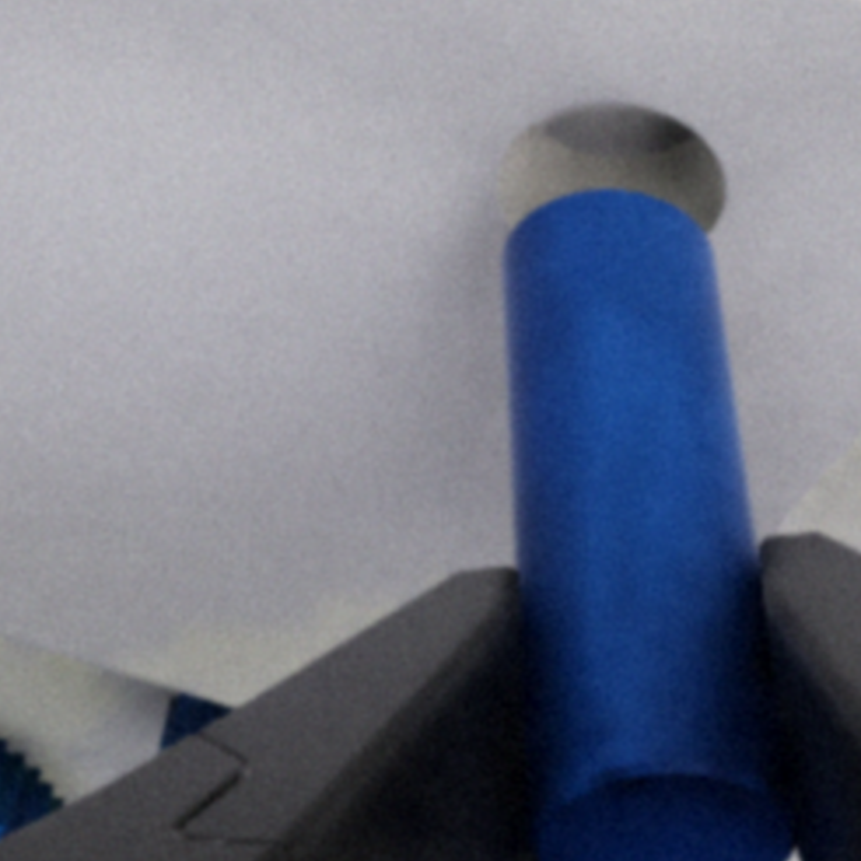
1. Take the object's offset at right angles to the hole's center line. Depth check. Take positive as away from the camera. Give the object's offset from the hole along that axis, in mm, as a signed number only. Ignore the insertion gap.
-1.9
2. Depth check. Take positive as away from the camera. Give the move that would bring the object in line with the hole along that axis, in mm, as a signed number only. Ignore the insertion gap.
+1.9
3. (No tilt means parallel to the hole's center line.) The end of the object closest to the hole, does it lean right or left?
It leans left.
